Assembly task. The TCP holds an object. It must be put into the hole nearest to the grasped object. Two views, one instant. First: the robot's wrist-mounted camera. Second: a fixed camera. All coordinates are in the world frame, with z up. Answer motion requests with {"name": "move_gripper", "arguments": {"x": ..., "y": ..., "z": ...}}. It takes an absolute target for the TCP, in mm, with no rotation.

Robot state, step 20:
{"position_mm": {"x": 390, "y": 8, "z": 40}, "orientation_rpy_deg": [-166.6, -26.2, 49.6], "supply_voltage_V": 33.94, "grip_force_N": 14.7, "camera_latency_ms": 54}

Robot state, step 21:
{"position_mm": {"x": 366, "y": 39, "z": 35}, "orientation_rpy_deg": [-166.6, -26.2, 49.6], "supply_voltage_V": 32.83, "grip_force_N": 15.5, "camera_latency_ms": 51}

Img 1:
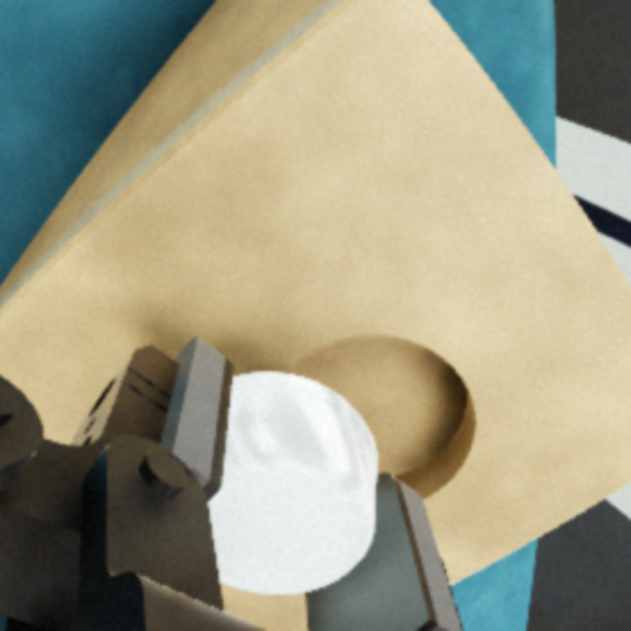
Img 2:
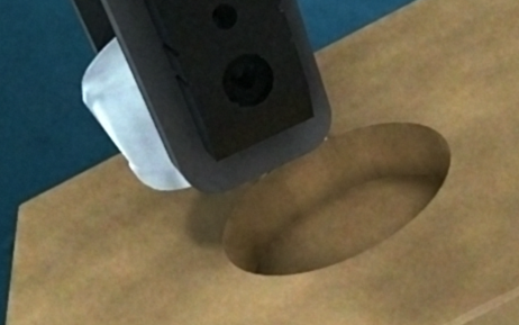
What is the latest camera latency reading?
51 ms

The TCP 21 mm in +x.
{"name": "move_gripper", "arguments": {"x": 387, "y": 39, "z": 35}}
